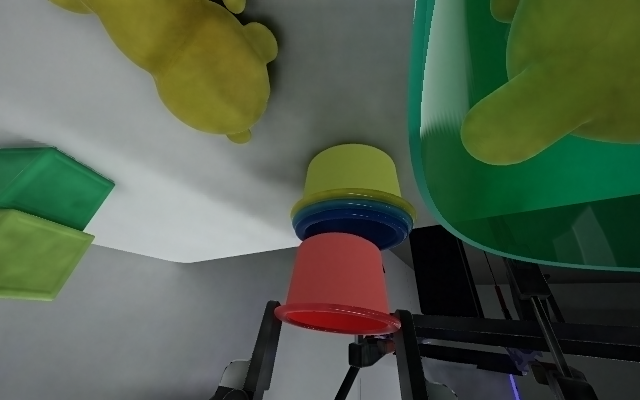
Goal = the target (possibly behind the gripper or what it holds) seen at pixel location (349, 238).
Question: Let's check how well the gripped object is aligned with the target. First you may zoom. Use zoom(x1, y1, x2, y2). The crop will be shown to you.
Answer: zoom(210, 130, 440, 360)
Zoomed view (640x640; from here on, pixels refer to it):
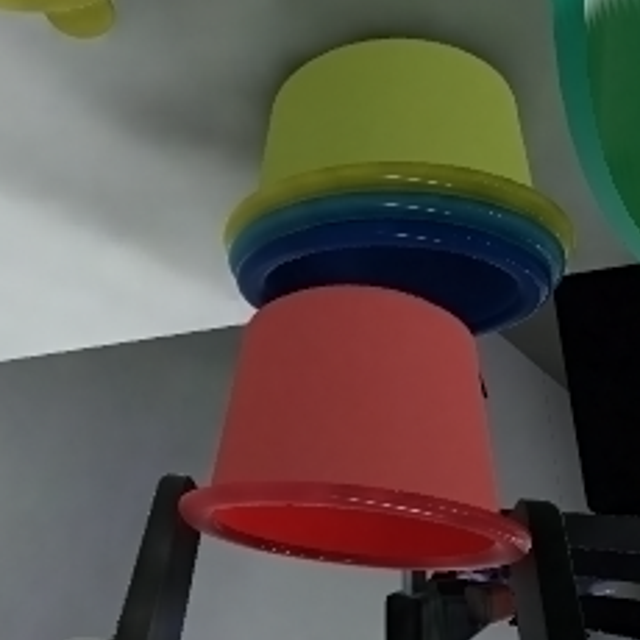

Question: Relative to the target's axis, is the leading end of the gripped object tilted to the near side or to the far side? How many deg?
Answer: far side, 10°

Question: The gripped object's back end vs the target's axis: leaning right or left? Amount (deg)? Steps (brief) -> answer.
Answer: Leading end at (358, 338)
30 mm back along its center line: (352, 467)
If it were straight, that would be at (354, 472)
The difference has a component of 1.6 px left
At about 4.6 px/mm, that's 1.6 / 4.6 = 0.3 mm
Its back end leans asin(0.3 / 30) = 1° that way, so its leading end points right
=> left, 1°

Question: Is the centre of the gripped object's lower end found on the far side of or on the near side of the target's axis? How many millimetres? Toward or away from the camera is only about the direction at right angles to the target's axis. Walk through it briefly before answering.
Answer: Leading end at (358, 338), target at (387, 302)
Gap along the axis ≈ 6.7 mm
Pushed straight in, it lands at (358, 312)
Its miss has a component of 10.9 px to the far side
Scale that way ≈ 1.34 px/mm
Offset = 10.9 / 1.34 = 8.1 mm
=> far side, 8.1 mm
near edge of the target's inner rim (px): (392, 247)
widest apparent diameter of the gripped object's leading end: 219 px
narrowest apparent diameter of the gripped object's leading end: 100 px
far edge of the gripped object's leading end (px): (359, 381)
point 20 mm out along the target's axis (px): (388, 388)
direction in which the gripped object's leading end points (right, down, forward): [0.10, -0.76, 0.64]
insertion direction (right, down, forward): [0.07, -0.86, 0.50]
